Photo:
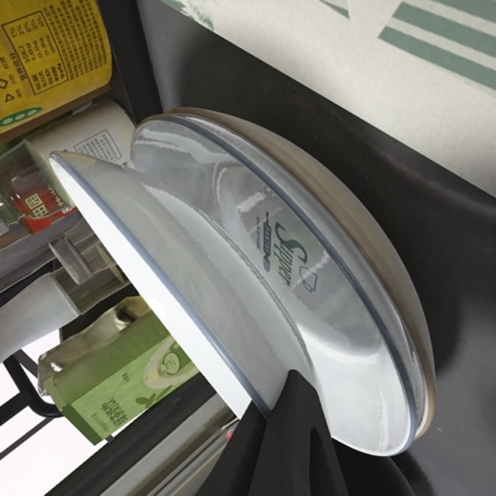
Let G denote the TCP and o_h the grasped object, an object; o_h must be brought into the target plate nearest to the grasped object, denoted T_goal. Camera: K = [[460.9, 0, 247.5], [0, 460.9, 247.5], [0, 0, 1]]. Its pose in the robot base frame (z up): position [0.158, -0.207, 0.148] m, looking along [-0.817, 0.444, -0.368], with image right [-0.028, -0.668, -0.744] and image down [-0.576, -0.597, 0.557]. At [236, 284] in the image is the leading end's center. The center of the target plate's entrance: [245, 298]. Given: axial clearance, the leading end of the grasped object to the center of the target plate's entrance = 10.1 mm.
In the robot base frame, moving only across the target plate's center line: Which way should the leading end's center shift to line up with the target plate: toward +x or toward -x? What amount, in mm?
-x, 33.4 mm
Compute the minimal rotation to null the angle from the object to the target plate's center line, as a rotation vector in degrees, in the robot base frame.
[2, 5, 0]
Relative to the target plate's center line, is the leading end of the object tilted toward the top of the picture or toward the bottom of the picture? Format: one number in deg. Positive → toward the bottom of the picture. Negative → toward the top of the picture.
0
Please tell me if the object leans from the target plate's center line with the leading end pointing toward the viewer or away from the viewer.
Toward
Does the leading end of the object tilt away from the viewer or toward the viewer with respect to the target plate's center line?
Toward
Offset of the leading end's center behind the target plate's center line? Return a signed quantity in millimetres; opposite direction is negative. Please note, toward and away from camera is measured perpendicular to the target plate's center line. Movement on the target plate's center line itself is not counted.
-33.3
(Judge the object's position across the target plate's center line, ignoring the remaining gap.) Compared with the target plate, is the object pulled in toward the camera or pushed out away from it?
Pulled in
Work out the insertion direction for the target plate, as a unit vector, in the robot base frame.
[0.00, 0.00, -1.00]
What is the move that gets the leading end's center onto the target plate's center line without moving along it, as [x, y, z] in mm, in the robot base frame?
[-33.4, 7.0, 0.0]
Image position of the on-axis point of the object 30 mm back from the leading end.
[181, 328]
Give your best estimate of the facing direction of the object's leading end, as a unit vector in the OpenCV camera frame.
[0.76, -0.59, 0.28]
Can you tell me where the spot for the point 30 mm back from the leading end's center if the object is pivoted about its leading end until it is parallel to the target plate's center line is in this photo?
[181, 327]
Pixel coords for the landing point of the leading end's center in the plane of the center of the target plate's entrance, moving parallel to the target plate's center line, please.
[253, 271]
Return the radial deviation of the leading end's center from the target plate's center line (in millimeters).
34.2 mm
